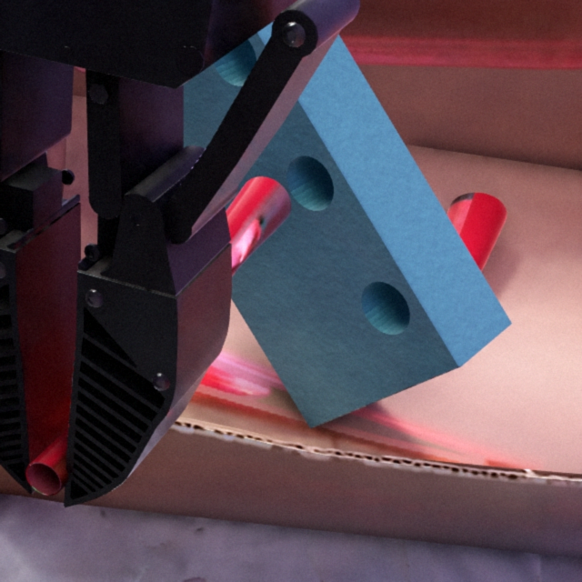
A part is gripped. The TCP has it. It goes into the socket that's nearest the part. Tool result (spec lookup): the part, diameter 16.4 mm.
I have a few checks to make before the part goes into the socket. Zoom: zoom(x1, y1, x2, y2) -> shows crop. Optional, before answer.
zoom(160, 50, 350, 240)
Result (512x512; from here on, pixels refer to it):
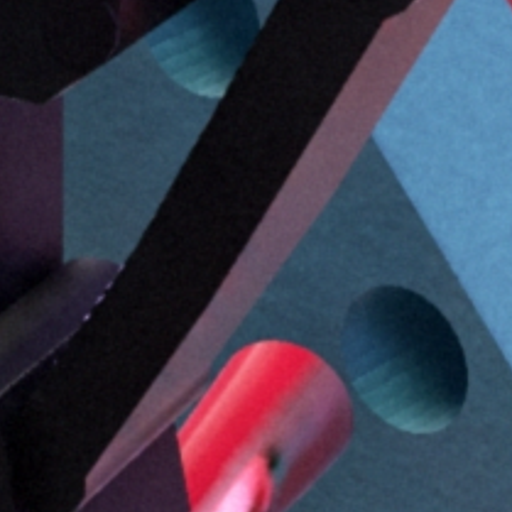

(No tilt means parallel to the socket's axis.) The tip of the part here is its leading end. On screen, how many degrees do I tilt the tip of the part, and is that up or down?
13°, down

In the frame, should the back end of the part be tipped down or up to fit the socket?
up

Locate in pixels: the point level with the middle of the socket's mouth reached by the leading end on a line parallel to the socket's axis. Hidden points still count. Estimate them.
(397, 342)

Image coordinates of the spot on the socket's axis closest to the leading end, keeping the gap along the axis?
(293, 423)

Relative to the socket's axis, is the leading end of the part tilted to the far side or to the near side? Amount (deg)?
far side, 13°

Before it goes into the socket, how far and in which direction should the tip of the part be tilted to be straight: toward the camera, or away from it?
13° toward the camera

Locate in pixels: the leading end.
(287, 405)

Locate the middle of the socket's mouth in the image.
(403, 359)

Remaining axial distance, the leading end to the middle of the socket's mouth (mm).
20 mm
